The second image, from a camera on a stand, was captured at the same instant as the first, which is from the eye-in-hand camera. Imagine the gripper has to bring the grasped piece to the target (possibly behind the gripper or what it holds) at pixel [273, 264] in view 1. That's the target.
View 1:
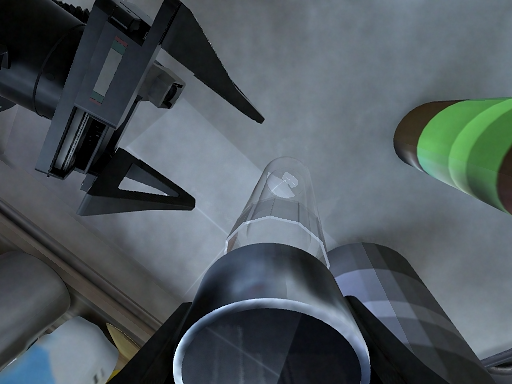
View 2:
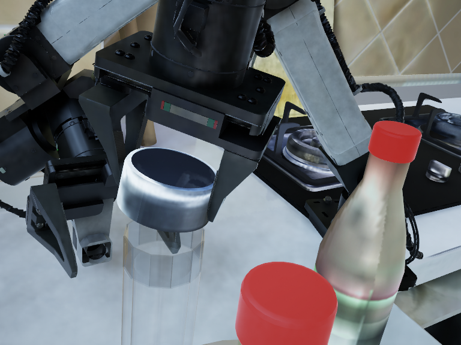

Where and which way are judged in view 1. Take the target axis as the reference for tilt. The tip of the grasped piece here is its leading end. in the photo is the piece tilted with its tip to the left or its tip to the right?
left

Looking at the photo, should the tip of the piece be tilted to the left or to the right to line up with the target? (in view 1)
To the right.

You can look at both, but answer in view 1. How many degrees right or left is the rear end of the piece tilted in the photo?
8° right.

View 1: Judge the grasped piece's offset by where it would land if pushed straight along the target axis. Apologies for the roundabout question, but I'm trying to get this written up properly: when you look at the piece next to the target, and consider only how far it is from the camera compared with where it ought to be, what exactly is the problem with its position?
It's too far from the camera

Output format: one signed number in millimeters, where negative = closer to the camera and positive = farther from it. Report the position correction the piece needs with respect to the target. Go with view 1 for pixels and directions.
-4.3

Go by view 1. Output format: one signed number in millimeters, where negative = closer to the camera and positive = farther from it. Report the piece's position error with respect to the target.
4.3

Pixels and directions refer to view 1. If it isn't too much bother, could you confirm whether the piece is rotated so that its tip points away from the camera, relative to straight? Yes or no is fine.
Yes
